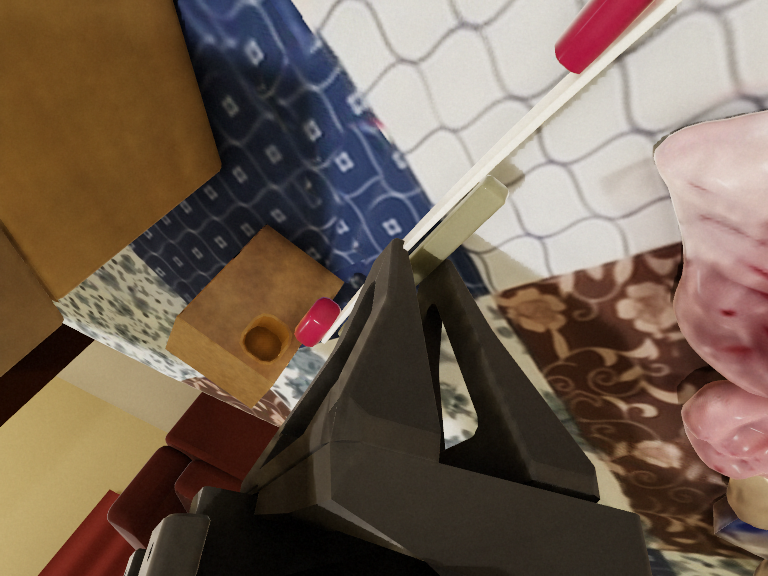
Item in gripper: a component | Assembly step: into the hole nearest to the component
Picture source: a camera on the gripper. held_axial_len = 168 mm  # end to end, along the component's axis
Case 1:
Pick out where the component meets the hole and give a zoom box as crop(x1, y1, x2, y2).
crop(210, 230, 400, 420)
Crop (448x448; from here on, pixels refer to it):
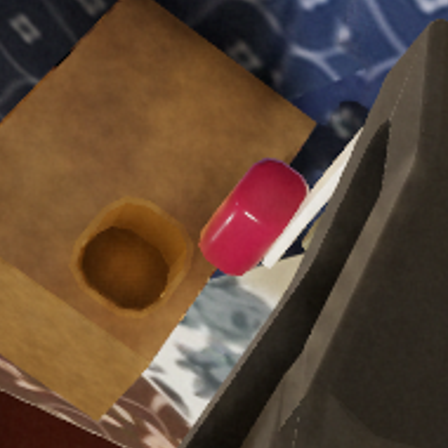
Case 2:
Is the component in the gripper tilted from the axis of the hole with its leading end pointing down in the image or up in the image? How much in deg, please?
0°
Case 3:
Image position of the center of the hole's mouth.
[133, 255]
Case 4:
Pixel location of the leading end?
[232, 241]
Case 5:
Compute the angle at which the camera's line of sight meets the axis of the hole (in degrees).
28°
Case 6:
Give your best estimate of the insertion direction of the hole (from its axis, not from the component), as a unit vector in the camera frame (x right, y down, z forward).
[-0.46, 0.46, 0.76]
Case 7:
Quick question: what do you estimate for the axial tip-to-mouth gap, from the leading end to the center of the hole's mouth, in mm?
7.2 mm
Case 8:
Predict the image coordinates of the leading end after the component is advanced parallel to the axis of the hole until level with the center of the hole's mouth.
[218, 257]
